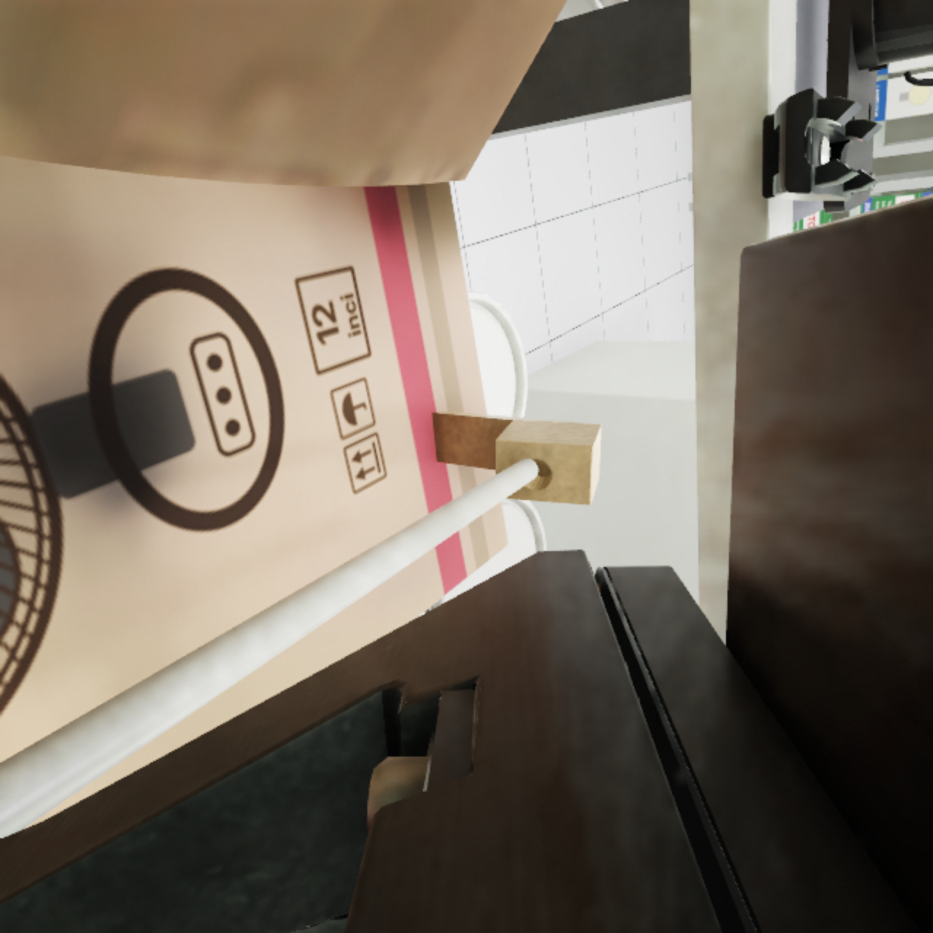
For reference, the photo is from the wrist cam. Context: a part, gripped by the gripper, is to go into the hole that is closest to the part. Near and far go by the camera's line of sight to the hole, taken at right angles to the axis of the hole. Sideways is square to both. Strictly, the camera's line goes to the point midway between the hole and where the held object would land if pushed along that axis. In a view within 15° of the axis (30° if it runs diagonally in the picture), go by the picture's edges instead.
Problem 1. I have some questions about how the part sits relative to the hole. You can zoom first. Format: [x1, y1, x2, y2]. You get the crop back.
[450, 370, 600, 520]
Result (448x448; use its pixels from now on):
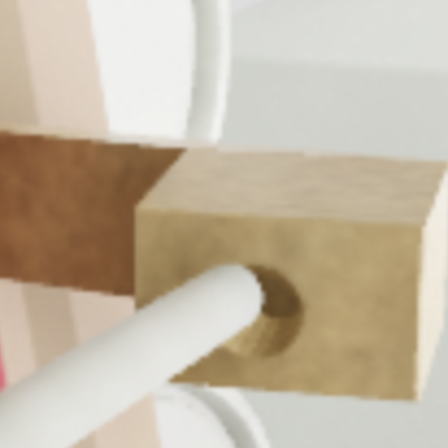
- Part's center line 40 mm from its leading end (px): (95, 381)

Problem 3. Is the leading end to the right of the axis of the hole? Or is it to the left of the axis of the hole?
Left
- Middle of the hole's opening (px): (254, 312)
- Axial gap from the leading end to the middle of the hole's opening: 3 mm

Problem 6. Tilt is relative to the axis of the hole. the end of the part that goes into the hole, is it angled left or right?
right

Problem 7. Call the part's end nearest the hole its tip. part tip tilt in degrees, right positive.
9

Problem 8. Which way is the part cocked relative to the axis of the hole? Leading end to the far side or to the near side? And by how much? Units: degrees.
Far side, 1 degree

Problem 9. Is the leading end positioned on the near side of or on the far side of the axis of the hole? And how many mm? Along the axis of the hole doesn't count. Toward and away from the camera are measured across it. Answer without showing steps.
Near side, 1 mm
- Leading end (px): (230, 296)
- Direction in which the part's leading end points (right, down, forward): [0.39, -0.19, 0.90]
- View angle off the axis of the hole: 20 degrees
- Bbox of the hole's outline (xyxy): [206, 265, 303, 359]
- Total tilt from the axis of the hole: 9 degrees
